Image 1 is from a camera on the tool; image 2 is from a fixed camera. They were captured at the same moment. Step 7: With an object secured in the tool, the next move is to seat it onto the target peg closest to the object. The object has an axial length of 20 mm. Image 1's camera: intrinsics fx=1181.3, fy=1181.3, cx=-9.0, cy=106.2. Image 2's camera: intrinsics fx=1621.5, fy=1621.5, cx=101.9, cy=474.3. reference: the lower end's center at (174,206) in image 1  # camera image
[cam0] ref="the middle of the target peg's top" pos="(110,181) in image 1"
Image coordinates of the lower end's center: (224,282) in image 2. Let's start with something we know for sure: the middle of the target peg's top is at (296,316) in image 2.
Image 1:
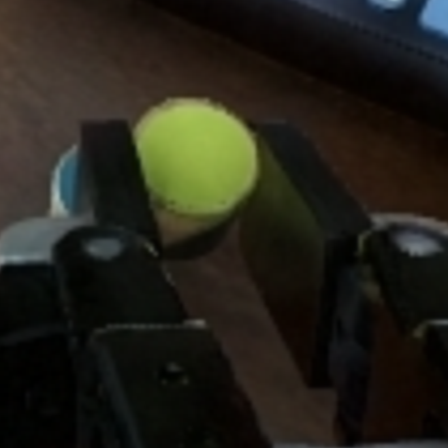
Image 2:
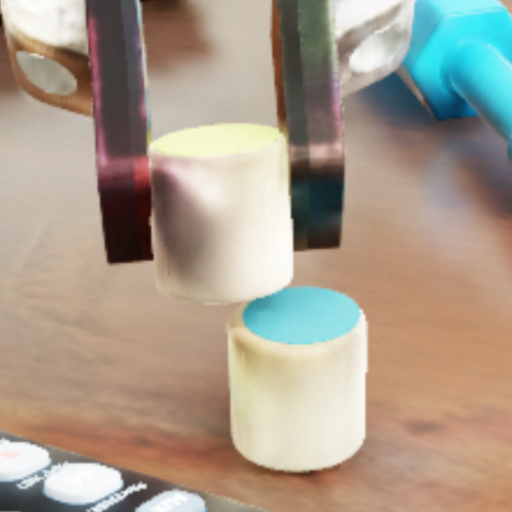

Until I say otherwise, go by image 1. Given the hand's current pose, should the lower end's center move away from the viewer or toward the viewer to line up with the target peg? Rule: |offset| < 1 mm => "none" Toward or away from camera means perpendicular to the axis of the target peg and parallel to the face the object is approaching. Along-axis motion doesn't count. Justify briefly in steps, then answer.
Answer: Image 1: lower end at (174,206), target peg at (110,181)
Image 2: lower end at (224,282), target peg at (296,316)
Let g be the gap along the axis, d the offset away from image 1's camera, and s the offset to the right in image 1
s ≈ 10.4 mm
In image 1 it looks -2.2 mm out along the axis: 0.53 g + 0.85 d - 0.04 s = -2.2
In image 2 it looks 4.8 mm out along the axis: 0.88 g - 0.46 d + 0.09 s = 4.8
Solving: g = 2.5 mm, d = -3.6 mm
Answer: Away

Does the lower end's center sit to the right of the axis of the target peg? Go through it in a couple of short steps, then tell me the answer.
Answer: Lower end at (174,206), target peg at (110,181)
Gap along the axis ≈ 2.5 mm
Pushed straight on, it lands at (172,214)
Its miss has a component of 66.7 px to the right
Scale that way ≈ 6.44 px/mm
Offset = 66.7 / 6.44 = 10.4 mm
Answer: Yes

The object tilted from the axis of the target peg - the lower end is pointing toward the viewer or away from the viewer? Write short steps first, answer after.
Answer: Lower end at (174,206)
10 mm back along its center line: (184,180)
If it were straight, that would be at (182,171)
The difference has a component of 7.7 px toward the viewer
At about 5.76 px/mm, that's 7.7 / 5.76 = 1.3 mm
Its top leans asin(1.3 / 10) = 7° that way, so its lower end points away from the viewer
Answer: Away

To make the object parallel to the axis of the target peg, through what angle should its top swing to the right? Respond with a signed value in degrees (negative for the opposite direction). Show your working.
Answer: Lower end at (174,206)
10 mm back along its center line: (184,180)
If it were straight, that would be at (182,171)
The difference has a component of 3.6 px to the right
At about 6.93 px/mm, that's 3.6 / 6.93 = 0.5 mm
Its top leans asin(0.5 / 10) = 3° that way, so its lower end points to the left
Answer: -3
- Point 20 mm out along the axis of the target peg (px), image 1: (122,109)
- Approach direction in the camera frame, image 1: [0.00, 0.57, 0.82]
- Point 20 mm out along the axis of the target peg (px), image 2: (293,174)
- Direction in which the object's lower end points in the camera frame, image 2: [0.09, 0.90, 0.42]
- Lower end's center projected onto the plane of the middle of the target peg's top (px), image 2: (225,299)
